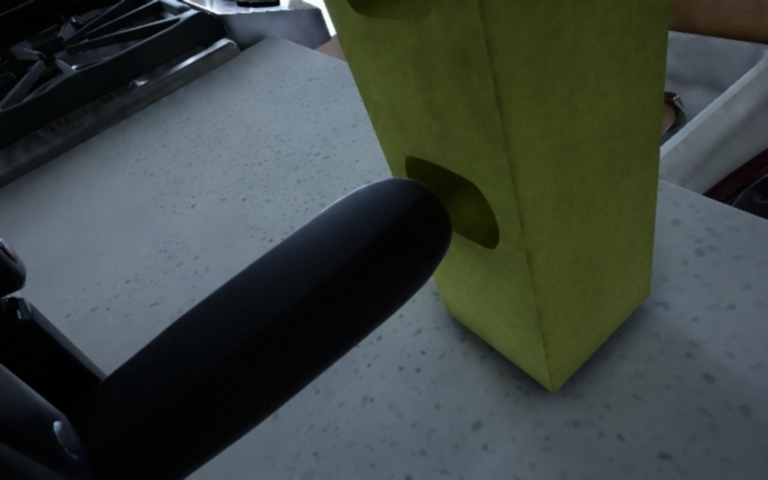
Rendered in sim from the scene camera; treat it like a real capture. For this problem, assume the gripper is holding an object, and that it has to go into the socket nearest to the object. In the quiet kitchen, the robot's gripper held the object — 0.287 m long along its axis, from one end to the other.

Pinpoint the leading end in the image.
[436, 197]
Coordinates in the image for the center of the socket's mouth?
[448, 201]
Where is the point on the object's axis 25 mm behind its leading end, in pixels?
[354, 261]
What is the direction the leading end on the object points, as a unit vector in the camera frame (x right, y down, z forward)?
[0.76, -0.60, 0.24]
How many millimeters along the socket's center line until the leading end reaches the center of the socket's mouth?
1.9 mm
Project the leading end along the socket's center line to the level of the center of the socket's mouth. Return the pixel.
[442, 193]
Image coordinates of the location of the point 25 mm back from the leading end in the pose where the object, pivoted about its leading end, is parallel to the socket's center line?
[354, 260]
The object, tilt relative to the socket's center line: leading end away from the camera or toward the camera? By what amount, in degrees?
1 degree toward
